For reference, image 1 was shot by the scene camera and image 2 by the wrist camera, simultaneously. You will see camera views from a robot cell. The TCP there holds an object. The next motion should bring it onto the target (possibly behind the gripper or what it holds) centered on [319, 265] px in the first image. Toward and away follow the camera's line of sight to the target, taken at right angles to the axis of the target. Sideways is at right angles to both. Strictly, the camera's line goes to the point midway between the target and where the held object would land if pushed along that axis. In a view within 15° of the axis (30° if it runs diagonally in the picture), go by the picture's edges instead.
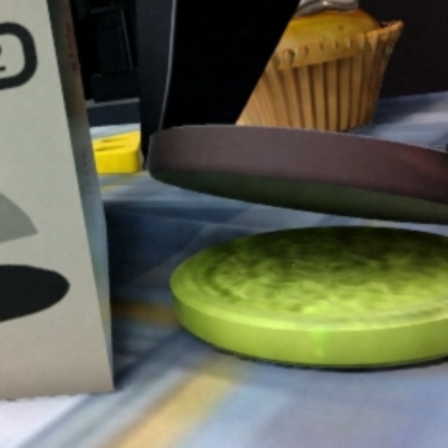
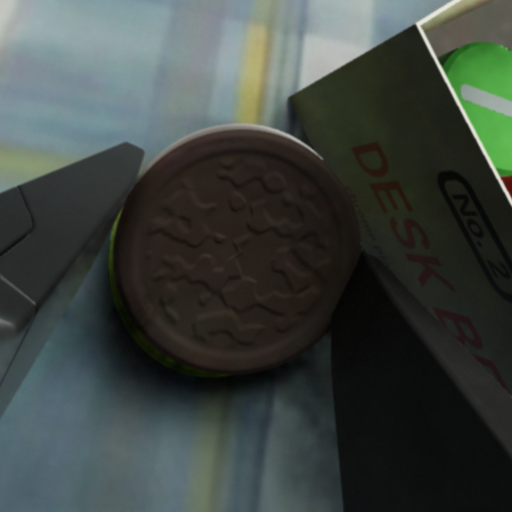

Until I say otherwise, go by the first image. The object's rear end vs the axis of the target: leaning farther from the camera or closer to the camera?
farther
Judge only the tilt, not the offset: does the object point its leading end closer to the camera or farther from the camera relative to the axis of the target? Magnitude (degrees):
19 degrees closer
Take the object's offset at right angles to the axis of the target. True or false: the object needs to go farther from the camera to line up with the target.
True
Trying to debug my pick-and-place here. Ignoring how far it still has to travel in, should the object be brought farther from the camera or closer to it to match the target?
Farther
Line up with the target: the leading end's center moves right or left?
right
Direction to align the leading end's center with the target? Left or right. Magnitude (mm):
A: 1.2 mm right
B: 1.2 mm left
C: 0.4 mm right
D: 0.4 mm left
A
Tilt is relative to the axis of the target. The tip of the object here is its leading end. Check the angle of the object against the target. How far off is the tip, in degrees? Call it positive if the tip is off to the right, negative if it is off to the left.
-14°
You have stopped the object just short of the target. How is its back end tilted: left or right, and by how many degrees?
Right, 14°
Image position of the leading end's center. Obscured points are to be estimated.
(300, 198)
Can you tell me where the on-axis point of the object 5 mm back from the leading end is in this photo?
(305, 164)
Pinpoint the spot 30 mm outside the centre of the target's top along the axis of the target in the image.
(291, 68)
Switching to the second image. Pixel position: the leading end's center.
(237, 239)
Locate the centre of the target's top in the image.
(220, 252)
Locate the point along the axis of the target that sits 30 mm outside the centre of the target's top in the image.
(265, 263)
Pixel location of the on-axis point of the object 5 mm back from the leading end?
(239, 251)
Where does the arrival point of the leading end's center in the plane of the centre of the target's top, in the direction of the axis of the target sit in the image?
(223, 236)
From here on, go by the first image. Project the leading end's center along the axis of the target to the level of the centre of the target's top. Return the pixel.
(311, 271)
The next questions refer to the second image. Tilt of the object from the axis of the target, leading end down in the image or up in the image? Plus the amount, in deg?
22 degrees up
